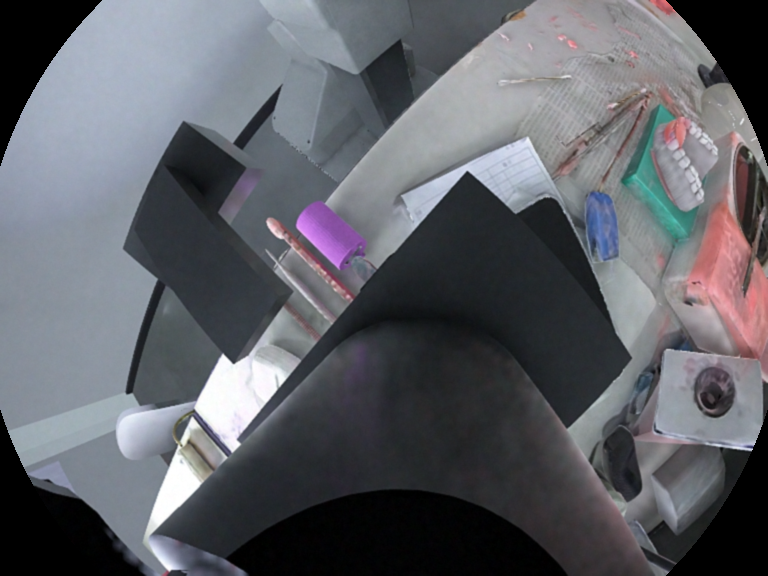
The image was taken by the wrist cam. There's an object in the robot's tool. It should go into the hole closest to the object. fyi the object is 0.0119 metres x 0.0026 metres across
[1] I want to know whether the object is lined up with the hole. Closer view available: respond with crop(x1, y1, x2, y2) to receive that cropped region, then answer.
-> crop(310, 200, 410, 300)
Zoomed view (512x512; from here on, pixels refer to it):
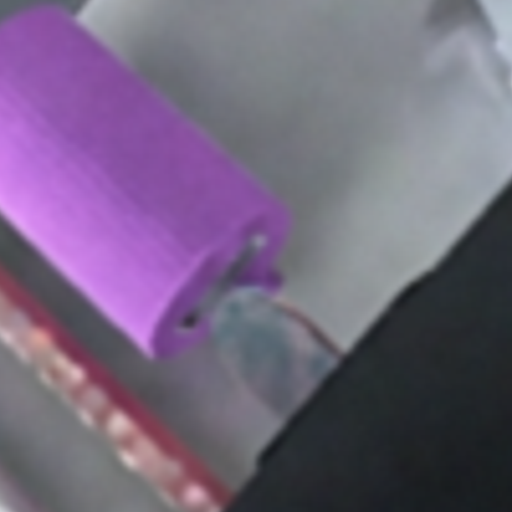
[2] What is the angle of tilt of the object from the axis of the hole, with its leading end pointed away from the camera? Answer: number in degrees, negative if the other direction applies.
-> 0
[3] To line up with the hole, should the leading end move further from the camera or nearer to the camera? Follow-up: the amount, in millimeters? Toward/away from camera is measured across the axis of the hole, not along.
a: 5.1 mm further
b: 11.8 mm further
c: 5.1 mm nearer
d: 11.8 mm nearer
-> a
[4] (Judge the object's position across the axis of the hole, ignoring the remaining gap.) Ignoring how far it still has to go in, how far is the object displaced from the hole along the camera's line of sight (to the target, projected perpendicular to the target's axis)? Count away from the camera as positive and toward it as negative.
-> -5.1 mm
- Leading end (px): [218, 299]
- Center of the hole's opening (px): [221, 284]
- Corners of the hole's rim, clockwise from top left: [252, 238], [265, 242], [192, 329], [177, 328]
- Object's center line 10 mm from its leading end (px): [277, 354]
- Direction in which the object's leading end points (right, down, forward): [-0.72, -0.68, 0.14]
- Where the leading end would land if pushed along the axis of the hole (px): [203, 285]
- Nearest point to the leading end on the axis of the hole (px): [235, 297]
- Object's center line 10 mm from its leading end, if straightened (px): [277, 354]
